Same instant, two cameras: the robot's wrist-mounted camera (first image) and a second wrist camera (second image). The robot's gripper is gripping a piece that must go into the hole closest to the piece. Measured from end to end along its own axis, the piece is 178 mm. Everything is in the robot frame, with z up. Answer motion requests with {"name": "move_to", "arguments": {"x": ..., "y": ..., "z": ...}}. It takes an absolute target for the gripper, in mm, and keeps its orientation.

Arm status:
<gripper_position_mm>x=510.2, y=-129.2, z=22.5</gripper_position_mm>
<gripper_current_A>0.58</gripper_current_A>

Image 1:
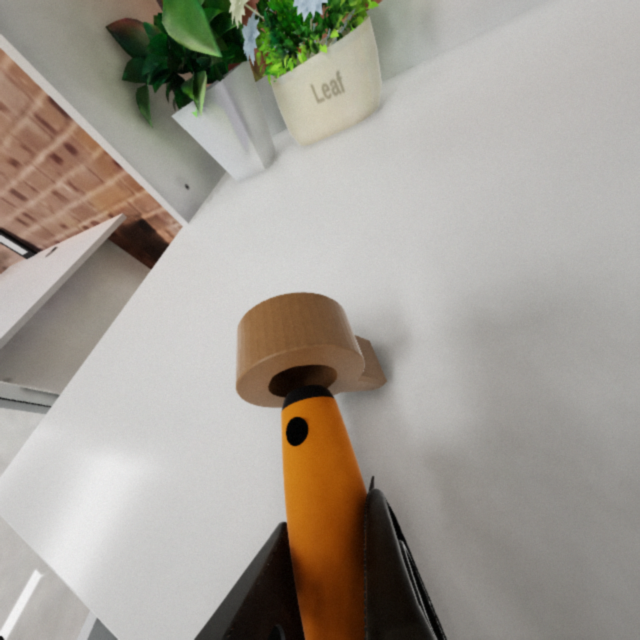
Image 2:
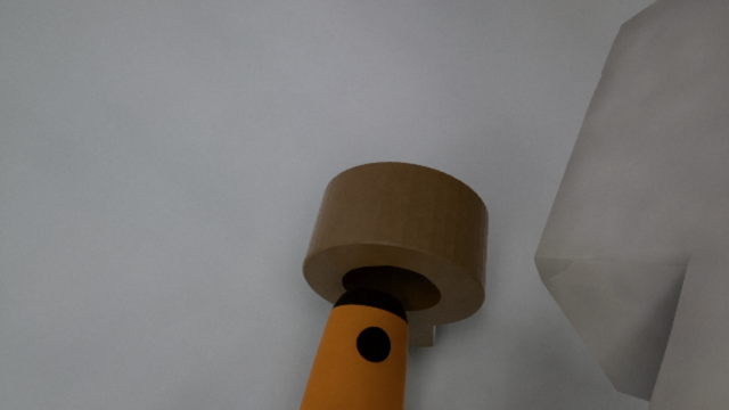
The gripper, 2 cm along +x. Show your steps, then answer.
Now at x=510.2, y=-129.2, z=22.5
Move by x=20.0, y=0.0, z=0.0
x: 510.2 + 20.0 = 530.2
y: -129.2 + 0.0 = -129.2
z: 22.5 + 0.0 = 22.5
Answer: {"name": "move_to", "arguments": {"x": 530.2, "y": -129.2, "z": 22.5}}
